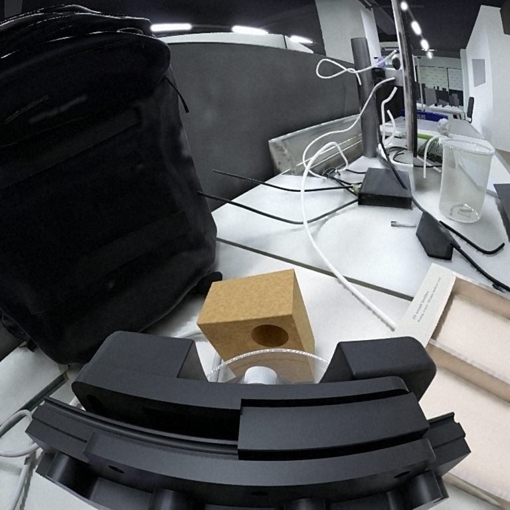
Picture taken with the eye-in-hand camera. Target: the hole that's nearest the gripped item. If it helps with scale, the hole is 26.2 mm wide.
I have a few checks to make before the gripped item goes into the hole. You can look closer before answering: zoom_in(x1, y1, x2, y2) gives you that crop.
zoom_in(210, 290, 320, 400)
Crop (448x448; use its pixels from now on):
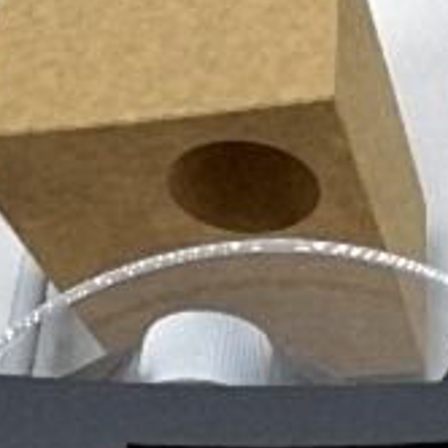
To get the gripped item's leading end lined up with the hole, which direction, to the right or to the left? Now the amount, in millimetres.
right, 2.1 mm
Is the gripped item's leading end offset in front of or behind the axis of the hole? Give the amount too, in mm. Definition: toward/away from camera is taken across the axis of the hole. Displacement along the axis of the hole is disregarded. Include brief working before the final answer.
Leading end at (208,345), hole at (243,189)
Gap along the axis ≈ 23.4 mm
Pushed straight in, it lands at (225,231)
Its miss has a component of 44.1 px away from the viewer
Scale that way ≈ 3.3 px/mm
Offset = 44.1 / 3.3 = 13.4 mm
So: behind, 13.4 mm
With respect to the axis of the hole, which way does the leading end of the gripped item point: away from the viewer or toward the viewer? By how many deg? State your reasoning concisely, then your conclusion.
If it were straight, the gripped item would be seen about 62° from end-on
It's seen about 56° from end-on
Its back end leans 62 - 56 = 6° toward the viewer, so its leading end points away from the viewer
So: away, 6°
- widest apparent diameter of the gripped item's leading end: 128 px
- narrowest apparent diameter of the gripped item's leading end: 69 px
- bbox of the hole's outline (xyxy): [166, 140, 321, 233]
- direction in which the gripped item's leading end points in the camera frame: [0.12, -0.48, 0.87]
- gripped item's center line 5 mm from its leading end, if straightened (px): (204,371)
